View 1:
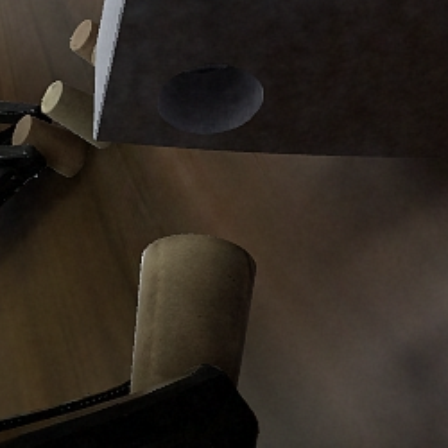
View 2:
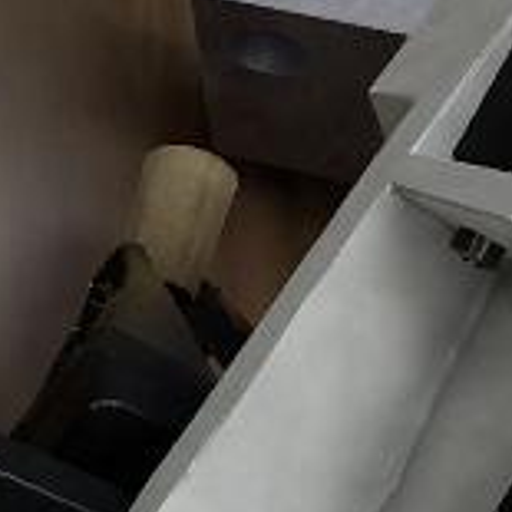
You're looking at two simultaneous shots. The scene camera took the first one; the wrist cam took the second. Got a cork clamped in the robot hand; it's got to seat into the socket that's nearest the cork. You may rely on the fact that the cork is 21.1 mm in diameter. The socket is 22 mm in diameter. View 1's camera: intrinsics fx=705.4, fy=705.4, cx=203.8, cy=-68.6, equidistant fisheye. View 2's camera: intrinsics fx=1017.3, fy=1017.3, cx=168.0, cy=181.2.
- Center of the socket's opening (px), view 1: [210, 101]
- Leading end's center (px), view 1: [198, 264]
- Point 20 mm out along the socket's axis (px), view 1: [220, 180]
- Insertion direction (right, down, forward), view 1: [-0.09, -0.58, 0.81]
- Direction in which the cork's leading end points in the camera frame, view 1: [0.09, -0.51, 0.85]
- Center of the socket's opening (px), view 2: [266, 52]
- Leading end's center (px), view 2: [191, 171]
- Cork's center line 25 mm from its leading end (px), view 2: [162, 271]
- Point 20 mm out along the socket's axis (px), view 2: [244, 129]
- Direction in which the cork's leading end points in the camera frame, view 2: [0.25, -0.84, 0.48]
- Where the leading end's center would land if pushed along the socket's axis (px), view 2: [229, 38]
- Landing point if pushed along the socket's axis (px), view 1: [185, 125]

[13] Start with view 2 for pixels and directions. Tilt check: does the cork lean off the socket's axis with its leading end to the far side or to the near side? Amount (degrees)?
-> Far side, 12°

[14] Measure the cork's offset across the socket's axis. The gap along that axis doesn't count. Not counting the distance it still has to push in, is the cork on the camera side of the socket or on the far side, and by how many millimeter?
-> On the camera side, 2.2 mm.
